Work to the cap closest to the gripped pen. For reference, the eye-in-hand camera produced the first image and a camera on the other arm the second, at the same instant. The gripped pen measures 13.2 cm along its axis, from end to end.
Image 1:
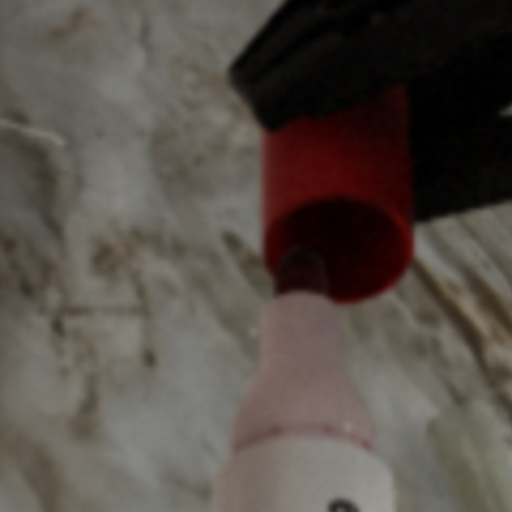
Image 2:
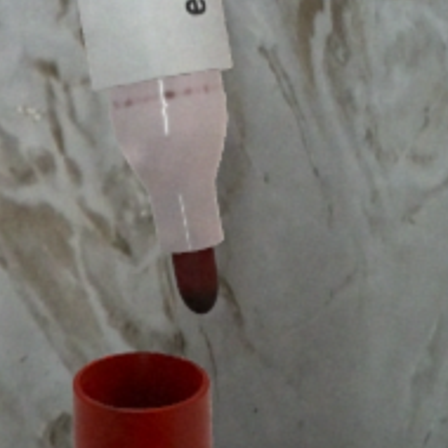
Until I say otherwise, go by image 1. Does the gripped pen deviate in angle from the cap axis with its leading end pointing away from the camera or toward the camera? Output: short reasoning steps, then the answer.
If it were straight, the gripped pen would be seen about 39° from end-on
It's seen about 49° from end-on
Its tail end leans 49 - 39 = 10° away from the camera, so its leading end points toward the camera
=> toward
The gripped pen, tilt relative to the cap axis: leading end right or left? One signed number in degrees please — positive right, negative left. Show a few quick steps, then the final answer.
Leading end at [300, 251]
20 mm back along its center line: [301, 421]
If it were straight, that would be at [301, 395]
The difference has a component of 1.2 px left
At about 11.58 px/mm, that's 1.2 / 11.58 = 0.1 mm
Its tail end leans asin(0.1 / 20) = 0° that way
=> 0
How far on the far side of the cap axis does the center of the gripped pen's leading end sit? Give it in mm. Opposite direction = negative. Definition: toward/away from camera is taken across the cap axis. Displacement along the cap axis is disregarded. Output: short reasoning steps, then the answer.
Image 1: leading end at [300, 251], cap at [338, 251]
Image 2: leading end at [203, 314], cap at [141, 379]
Let g be the gap along the axis, d the offset away from image 1's camera, and s the offset to the right in image 1
s ≈ -3.7 mm
In image 1 it looks -0.1 mm out along the axis: 0.63 g + 0.78 d + 0.02 s = -0.1
In image 2 it looks 6.8 mm out along the axis: 0.9 g + 0.2 d - 0.38 s = 6.8
Solving: g = 7.3 mm, d = -5.9 mm
=> -5.9
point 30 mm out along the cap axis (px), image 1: [346, 462]
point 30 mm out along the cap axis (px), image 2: [137, 114]
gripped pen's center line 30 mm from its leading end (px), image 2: [157, 48]
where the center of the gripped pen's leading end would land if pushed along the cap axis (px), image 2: [203, 376]
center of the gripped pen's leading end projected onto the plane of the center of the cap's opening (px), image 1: [299, 207]
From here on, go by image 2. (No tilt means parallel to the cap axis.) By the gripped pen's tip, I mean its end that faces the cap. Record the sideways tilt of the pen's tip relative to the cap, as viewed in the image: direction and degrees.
Right, 9°
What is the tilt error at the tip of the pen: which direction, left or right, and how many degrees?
Right, 9°
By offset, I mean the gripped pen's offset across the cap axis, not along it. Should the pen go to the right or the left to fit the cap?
It should go to the left.
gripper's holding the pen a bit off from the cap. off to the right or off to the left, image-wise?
to the right
